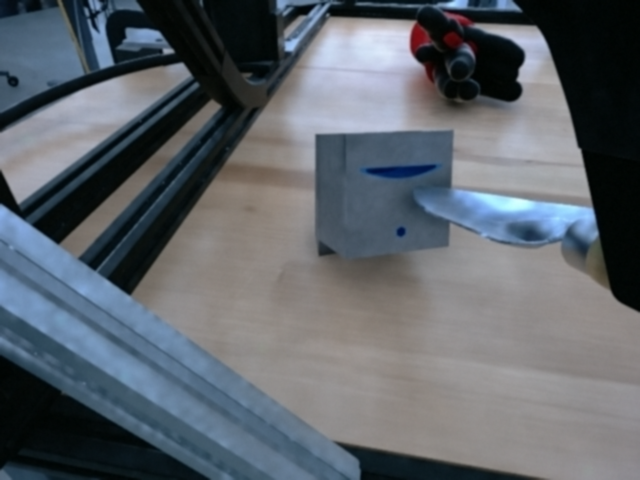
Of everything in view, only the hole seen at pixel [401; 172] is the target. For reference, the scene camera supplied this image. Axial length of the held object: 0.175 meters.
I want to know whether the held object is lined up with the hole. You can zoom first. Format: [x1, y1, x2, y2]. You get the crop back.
[270, 0, 640, 370]
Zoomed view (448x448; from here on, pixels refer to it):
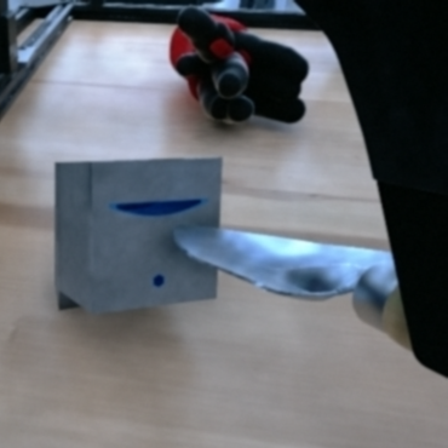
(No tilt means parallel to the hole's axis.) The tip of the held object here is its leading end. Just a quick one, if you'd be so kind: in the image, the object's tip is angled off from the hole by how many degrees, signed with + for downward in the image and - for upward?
-7°
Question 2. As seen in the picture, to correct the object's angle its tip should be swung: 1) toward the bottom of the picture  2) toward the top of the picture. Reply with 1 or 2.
1
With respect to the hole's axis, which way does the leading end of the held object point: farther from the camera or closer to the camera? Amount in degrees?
closer, 3°
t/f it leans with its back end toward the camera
false
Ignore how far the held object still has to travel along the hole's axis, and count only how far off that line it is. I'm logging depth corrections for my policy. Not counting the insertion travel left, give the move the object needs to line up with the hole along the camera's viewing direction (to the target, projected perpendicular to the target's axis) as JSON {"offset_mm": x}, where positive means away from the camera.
{"offset_mm": -9.0}
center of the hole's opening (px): [159, 208]
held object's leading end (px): [180, 225]
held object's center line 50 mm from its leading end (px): [281, 269]
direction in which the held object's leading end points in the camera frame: [-0.33, -0.34, 0.88]
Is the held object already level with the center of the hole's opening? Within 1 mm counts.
yes
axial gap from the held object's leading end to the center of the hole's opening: 0.2 mm
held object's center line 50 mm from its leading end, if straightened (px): [281, 246]
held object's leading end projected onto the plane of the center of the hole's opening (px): [179, 225]
